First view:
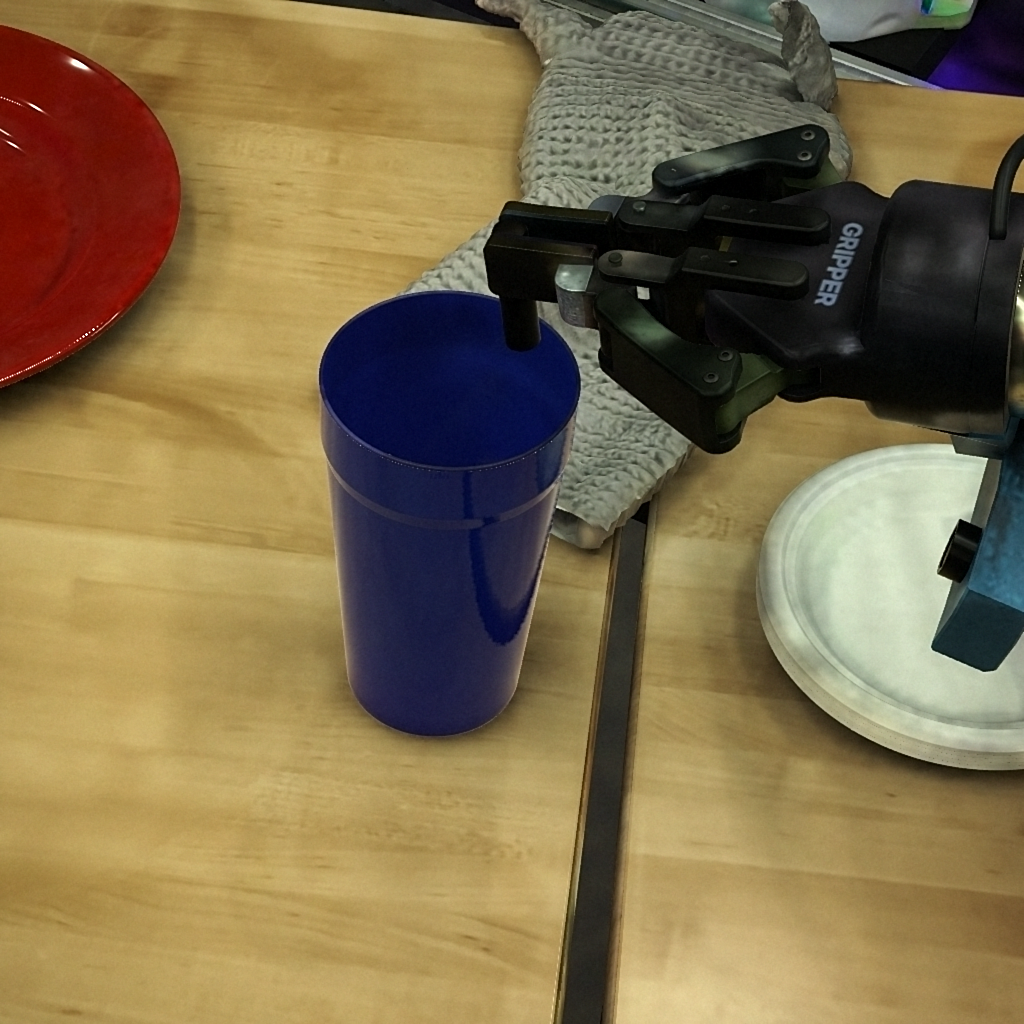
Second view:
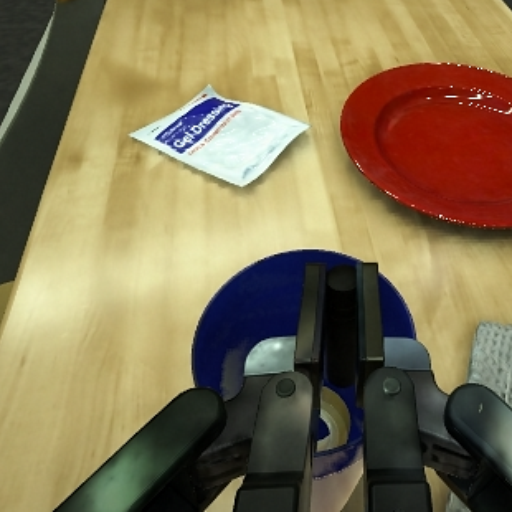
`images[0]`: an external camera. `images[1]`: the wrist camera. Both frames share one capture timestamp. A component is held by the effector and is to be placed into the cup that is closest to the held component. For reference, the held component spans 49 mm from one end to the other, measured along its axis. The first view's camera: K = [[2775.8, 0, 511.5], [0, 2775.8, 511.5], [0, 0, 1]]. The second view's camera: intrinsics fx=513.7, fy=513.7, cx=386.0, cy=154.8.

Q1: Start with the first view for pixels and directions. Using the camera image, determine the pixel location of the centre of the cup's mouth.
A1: [450, 376]
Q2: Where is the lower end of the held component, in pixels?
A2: [522, 339]
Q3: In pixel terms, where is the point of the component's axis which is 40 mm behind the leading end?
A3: [511, 248]
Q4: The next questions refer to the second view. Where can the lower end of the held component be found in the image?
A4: [343, 372]
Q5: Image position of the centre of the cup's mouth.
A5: [308, 336]
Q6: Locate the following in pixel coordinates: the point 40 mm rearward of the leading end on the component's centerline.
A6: [343, 295]
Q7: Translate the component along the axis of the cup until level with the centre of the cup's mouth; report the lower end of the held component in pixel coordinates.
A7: [341, 388]
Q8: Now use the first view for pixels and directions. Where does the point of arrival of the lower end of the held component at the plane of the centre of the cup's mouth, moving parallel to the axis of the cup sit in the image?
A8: [520, 366]
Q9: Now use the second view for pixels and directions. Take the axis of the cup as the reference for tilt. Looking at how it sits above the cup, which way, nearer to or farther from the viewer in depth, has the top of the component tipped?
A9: Away from the viewer
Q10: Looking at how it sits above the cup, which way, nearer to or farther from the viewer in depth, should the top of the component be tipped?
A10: Toward the viewer
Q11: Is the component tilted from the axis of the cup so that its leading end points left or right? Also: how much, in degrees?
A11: right, 3.8 deg
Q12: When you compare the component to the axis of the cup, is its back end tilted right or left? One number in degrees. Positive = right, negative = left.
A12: -3.8
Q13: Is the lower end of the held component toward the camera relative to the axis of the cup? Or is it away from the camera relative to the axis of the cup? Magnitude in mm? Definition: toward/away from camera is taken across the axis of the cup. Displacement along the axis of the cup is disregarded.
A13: toward, 20 mm
